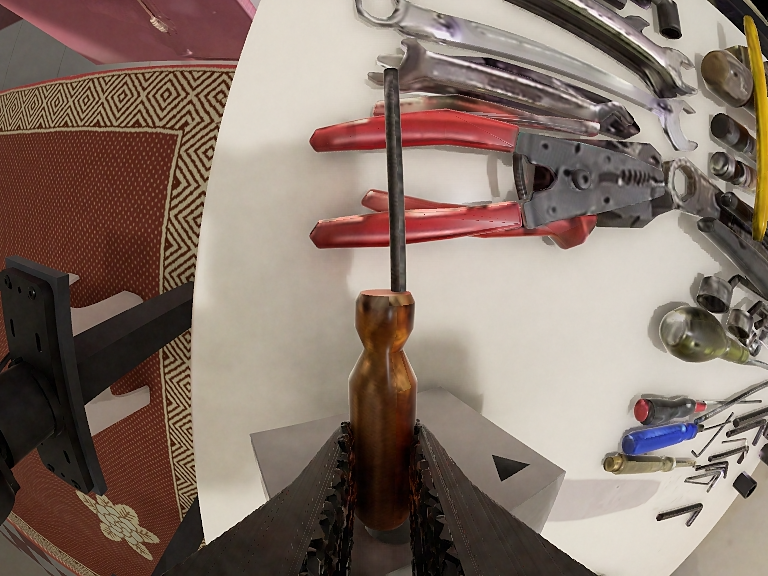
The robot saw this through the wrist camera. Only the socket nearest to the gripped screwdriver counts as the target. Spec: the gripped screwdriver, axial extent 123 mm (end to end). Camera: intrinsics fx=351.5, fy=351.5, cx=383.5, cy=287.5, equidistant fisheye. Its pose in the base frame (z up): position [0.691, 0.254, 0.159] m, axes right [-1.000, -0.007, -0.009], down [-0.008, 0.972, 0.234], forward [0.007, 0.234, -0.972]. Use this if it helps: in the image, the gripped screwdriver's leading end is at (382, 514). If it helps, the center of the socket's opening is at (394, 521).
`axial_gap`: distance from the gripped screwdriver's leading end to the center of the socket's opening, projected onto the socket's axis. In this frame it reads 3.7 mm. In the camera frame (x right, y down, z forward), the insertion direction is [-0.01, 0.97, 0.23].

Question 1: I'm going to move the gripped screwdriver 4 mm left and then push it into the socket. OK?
Not yet. That move goes the wrong way. Tilt the gripped screwdriver's rear end 6° closer to the camera, pivoting on its leading end. Shift the gripped screwdriver 4 mm right. Then guide it straight in.

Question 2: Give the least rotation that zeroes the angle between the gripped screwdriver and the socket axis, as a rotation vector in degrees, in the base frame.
[-6, 0, 0]

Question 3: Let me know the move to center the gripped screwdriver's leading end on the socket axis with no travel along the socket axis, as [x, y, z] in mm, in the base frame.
[-3.8, 0.0, -0.2]

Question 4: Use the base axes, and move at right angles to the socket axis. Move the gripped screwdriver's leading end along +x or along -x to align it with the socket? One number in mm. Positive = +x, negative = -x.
-4

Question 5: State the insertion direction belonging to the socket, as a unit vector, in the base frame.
[0.00, 1.00, 0.00]
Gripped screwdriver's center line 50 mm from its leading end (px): (383, 361)
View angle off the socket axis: 38°
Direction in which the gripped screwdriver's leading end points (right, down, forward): [-0.01, 0.99, 0.12]
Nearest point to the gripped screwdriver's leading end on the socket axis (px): (394, 514)
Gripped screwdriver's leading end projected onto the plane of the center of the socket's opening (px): (382, 521)
